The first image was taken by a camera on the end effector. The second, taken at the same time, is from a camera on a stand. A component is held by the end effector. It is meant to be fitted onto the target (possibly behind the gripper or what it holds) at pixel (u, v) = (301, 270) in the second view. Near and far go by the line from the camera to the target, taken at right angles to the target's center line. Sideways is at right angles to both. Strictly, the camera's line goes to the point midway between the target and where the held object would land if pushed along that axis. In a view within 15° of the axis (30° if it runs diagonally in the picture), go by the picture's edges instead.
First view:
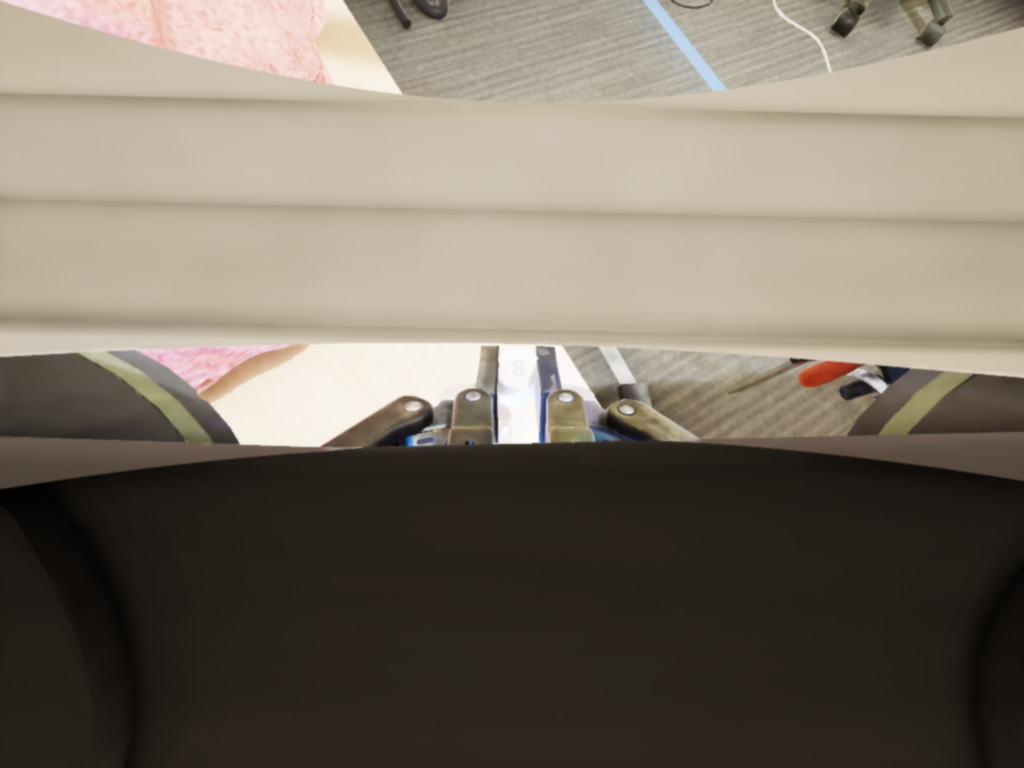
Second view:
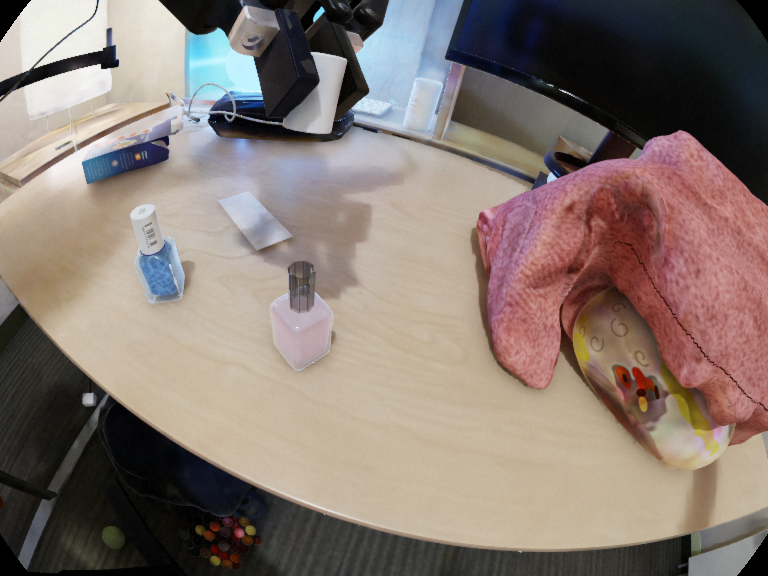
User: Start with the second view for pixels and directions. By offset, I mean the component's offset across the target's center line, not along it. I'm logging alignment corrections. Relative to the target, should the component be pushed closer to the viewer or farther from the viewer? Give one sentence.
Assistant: It should be pushed closer to the viewer.
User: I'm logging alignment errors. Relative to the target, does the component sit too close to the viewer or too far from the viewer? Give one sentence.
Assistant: It sits too far from the viewer.
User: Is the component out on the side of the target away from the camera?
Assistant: Yes
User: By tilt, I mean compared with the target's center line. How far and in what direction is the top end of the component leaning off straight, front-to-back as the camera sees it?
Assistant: 8° away from the camera
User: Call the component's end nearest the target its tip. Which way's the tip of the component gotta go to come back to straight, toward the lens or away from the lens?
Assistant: Away
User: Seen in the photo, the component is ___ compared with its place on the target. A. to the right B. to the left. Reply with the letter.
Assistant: B
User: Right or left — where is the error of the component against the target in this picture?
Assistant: Left
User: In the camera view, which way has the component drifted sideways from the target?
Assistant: To the left
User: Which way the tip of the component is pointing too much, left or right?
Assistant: It points too much to the left.
